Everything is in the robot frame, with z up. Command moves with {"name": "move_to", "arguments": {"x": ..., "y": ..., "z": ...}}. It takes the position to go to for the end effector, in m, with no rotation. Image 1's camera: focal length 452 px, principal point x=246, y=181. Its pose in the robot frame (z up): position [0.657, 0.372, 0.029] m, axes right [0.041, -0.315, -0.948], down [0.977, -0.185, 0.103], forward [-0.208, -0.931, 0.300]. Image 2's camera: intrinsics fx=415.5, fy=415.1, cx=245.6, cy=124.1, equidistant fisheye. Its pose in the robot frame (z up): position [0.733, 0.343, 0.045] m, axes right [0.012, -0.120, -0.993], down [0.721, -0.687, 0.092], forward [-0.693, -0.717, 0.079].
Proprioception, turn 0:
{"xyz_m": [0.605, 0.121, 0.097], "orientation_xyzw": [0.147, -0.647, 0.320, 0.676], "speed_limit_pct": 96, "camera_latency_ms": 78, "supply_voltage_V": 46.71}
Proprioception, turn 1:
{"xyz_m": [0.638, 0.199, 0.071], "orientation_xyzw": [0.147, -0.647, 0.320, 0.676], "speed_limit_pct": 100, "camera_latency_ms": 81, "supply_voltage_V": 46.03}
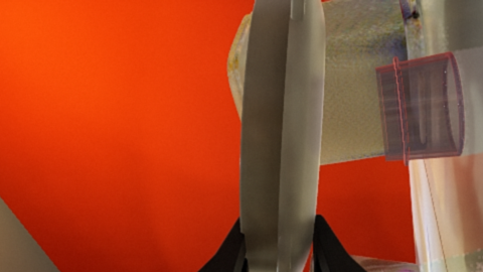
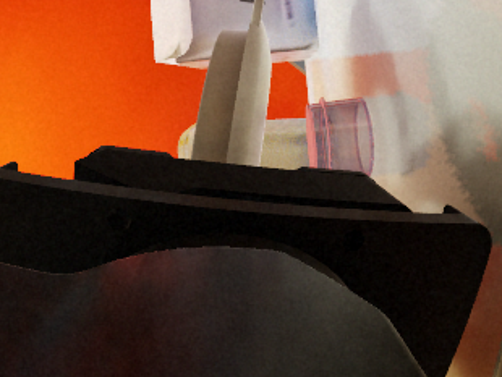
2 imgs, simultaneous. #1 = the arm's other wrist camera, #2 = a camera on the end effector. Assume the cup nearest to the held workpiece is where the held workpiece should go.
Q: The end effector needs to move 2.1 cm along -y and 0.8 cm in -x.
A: {"name": "move_to", "arguments": {"x": 0.630, "y": 0.178, "z": 0.071}}
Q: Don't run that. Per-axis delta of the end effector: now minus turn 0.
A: [0.033, 0.078, -0.026]
